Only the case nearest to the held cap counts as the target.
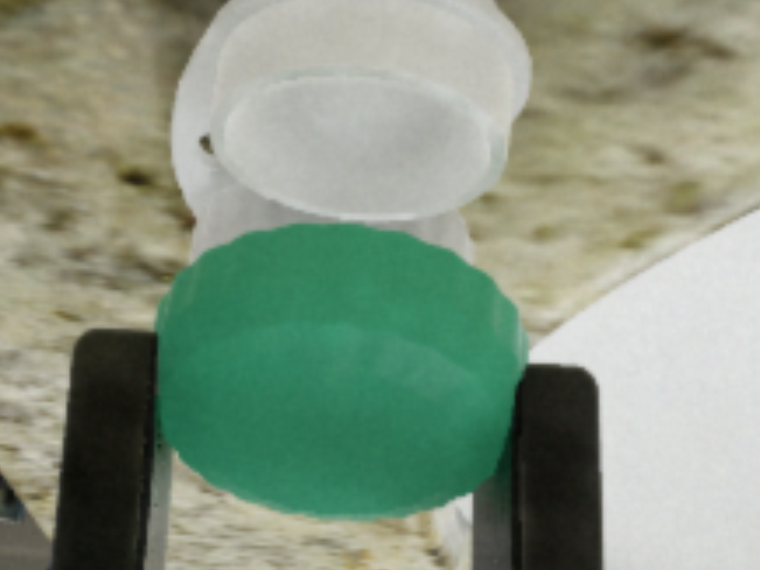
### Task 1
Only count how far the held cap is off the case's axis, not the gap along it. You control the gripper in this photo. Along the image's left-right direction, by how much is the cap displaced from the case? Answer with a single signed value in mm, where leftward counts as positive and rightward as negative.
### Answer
-0.7 mm
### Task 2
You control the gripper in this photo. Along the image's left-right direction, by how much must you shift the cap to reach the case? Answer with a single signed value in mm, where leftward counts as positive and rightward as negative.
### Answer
+0.7 mm
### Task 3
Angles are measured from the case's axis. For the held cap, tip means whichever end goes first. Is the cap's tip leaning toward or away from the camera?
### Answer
It's leaning away from the camera.
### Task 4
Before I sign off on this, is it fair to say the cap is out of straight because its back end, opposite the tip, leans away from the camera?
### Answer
No
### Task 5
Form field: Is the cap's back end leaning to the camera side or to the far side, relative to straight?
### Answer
The back end leans 15° to the camera side.
